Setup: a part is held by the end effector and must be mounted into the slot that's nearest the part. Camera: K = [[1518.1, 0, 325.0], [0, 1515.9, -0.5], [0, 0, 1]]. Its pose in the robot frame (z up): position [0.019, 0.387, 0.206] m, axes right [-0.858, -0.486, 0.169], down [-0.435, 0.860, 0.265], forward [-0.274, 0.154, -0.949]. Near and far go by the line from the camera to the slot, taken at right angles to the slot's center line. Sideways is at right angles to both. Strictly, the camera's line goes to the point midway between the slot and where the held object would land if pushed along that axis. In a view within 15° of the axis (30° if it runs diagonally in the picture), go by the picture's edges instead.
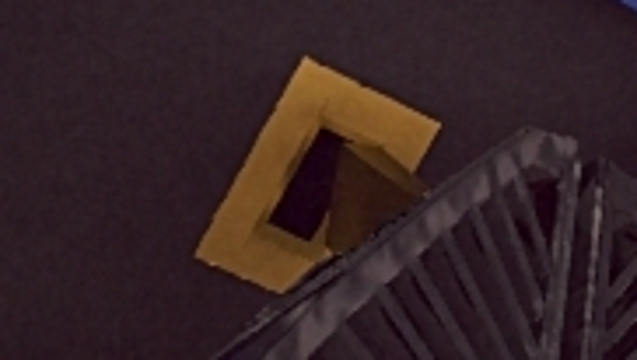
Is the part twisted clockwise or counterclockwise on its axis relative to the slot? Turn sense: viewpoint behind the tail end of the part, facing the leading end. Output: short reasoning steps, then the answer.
Across its leading end, its midline runs from [343, 246] to [360, 144]
Matched to the slot, that would run from [328, 242] to [375, 148]
So it's rolled about 18° counterclockwise
Answer: counterclockwise

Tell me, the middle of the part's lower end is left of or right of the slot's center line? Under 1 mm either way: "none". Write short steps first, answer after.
Leading end at [351, 195], slot at [317, 190]
Gap along the axis ≈ 4.9 mm
Pushed straight in, it lands at [343, 178]
Its miss has a component of 28.6 px right
Scale that way ≈ 9.01 px/mm
Offset = 28.6 / 9.01 = 3.2 mm
Answer: right

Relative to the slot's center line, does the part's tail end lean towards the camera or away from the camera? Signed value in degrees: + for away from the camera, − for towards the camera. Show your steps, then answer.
Leading end at [351, 195]
10 mm back along its center line: [378, 220]
If it were straight, that would be at [370, 233]
The difference has a component of 8.3 px towards the camera
At about 8.87 px/mm, that's 8.3 / 8.87 = 0.9 mm
Its tail end leans asin(0.9 / 10) = 5° that way, so its leading end points away from the camera
Answer: -5

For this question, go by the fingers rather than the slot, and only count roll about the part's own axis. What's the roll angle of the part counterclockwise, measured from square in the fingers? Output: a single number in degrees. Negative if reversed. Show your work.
Across its leading end, its midline runs from [343, 246] to [360, 144]
Square in the fingers, that would run from [328, 242] to [375, 148]
So it's rolled about 18° counterclockwise
Answer: +18

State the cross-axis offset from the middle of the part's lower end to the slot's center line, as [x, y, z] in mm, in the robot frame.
[1.9, 2.5, 0.0]

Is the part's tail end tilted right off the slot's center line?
yes

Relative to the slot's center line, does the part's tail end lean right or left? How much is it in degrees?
7° right

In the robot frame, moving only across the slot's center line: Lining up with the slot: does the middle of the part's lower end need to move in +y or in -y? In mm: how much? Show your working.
Move right ≈ -3.2 mm, along [-0.61, -0.79, 0.00]
Move away from the camera ≈ 0.0 mm, along [-0.79, 0.61, 0.00]
y: -3.2 × -0.79 + 0.0 × 0.61 = 2.5 mm
Answer: 2.5 mm +y

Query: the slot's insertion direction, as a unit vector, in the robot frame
[0.00, 0.00, -1.00]

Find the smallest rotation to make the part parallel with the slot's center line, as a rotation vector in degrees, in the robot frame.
[-9, 0, 0]
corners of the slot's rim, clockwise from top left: [320, 119], [379, 148], [315, 258], [256, 231]
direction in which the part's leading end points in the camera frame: [-0.25, -0.13, 0.96]
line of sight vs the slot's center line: 25°
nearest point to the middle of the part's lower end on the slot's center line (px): [325, 207]
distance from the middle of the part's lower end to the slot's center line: 3.2 mm
